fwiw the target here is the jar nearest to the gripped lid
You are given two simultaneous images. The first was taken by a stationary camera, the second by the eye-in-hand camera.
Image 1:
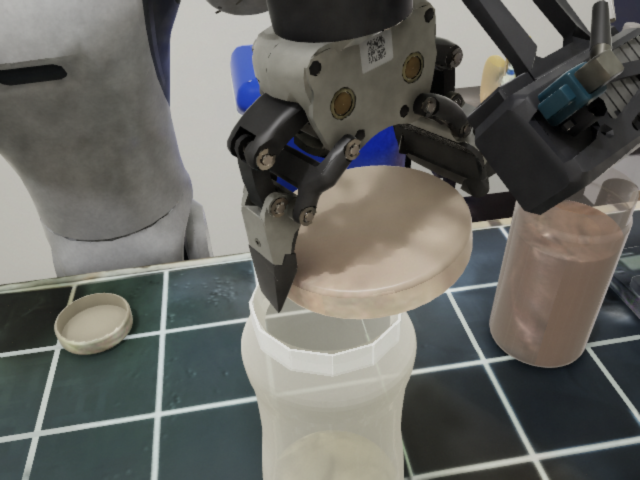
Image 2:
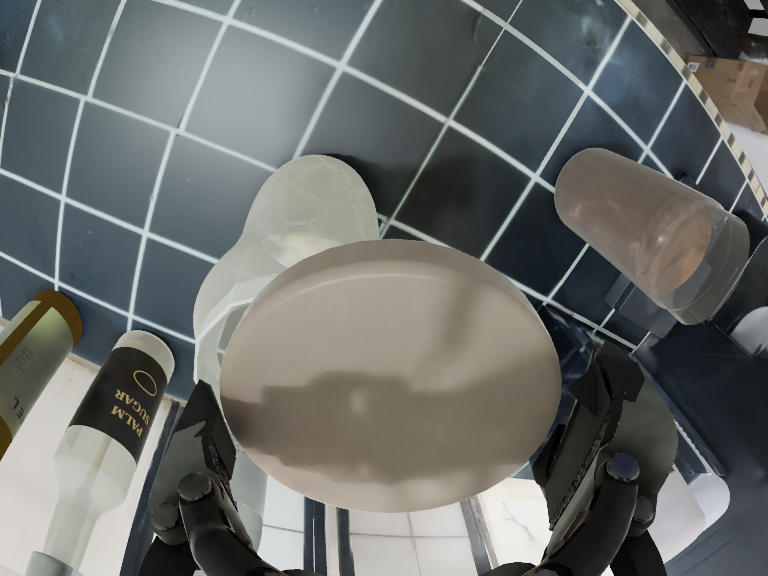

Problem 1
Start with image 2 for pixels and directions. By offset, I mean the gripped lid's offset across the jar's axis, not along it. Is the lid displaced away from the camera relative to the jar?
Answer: No

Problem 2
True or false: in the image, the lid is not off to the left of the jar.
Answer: True

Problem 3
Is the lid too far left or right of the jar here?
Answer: right

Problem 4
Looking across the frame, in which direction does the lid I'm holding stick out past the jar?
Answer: To the right.

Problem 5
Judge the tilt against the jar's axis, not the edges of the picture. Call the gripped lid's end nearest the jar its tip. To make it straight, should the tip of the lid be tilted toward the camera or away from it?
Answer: The tip should be tilted 3° toward the camera.

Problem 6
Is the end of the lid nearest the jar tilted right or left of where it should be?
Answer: right
